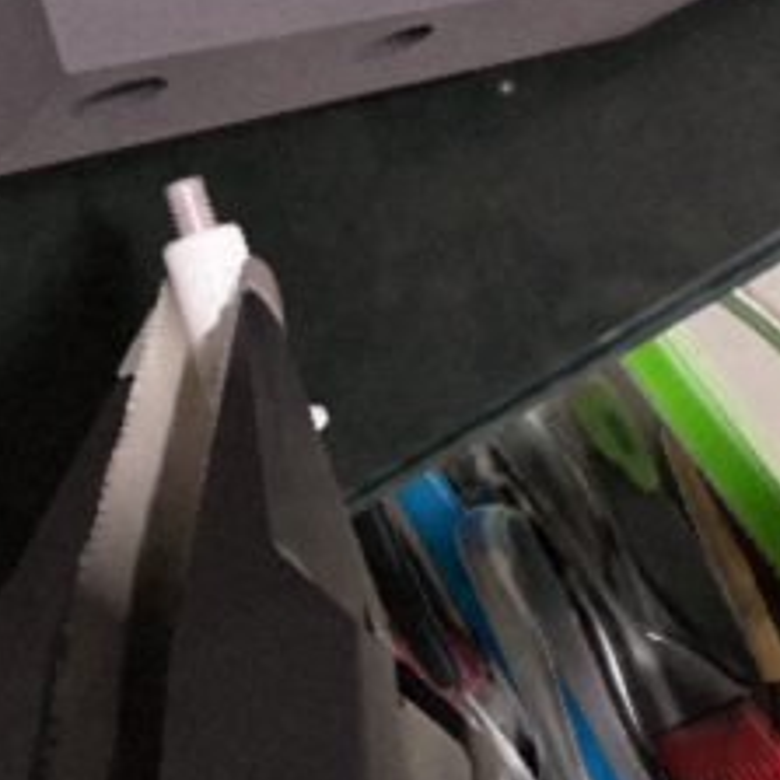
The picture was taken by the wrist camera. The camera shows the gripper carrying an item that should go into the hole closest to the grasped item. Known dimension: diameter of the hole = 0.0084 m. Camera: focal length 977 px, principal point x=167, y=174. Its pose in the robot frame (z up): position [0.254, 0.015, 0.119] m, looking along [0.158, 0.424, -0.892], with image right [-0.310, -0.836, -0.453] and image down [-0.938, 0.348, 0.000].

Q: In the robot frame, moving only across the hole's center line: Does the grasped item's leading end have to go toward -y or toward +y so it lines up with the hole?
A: -y
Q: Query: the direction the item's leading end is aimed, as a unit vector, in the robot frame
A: [1.00, -0.01, 0.01]
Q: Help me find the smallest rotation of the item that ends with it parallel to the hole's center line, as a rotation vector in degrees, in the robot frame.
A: [0, 1, 1]
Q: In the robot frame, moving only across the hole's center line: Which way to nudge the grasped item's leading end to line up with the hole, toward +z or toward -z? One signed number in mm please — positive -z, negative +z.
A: -8.4
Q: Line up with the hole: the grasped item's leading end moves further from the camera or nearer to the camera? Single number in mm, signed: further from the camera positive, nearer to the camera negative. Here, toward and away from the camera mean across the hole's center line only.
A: -7.9
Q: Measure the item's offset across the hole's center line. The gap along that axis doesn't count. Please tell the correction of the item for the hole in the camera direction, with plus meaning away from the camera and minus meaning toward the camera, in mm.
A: -7.9 mm
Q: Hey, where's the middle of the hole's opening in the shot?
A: x=118, y=98
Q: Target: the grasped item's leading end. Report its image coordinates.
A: x=181, y=180
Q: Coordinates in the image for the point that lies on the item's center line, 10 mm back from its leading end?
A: x=217, y=289
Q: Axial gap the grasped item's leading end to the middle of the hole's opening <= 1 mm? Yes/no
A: no
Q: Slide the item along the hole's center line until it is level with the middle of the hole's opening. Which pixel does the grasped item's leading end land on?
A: x=157, y=108
